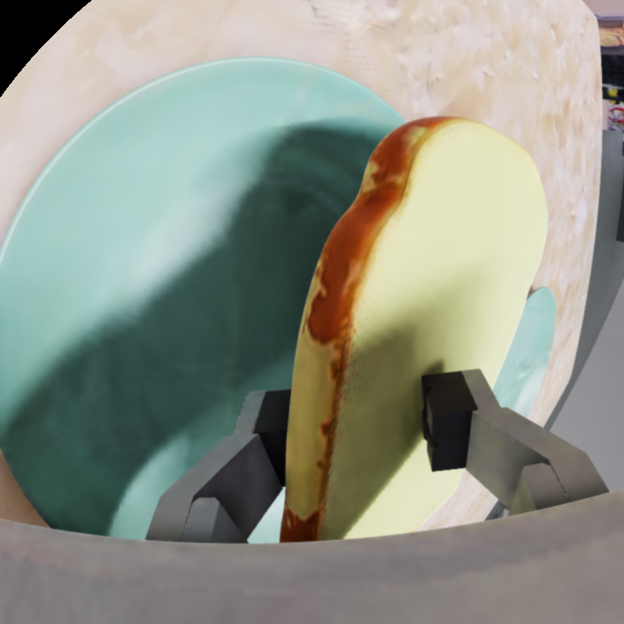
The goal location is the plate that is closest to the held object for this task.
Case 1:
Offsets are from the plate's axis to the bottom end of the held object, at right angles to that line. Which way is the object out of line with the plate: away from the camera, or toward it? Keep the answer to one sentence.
It is out of line away from the camera.
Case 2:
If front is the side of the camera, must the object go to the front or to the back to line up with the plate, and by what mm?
To the front, 22.9 mm.
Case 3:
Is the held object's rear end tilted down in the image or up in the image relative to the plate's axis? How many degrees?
1 degree up
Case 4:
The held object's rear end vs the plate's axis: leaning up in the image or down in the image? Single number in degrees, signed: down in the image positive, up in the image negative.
-1
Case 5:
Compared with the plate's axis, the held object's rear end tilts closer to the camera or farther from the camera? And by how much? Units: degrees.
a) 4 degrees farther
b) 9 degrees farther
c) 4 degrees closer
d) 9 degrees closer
a
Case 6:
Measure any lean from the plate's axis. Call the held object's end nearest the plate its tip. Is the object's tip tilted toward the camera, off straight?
Yes.
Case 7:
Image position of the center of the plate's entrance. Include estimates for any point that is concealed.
[301, 363]
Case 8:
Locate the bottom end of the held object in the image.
[424, 368]
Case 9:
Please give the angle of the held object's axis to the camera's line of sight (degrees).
64
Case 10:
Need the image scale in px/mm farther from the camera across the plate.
2.4
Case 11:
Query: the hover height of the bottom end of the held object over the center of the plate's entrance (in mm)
26.5
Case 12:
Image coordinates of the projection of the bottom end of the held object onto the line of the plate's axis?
[362, 395]
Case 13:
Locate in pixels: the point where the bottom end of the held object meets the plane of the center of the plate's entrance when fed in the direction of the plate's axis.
[363, 344]
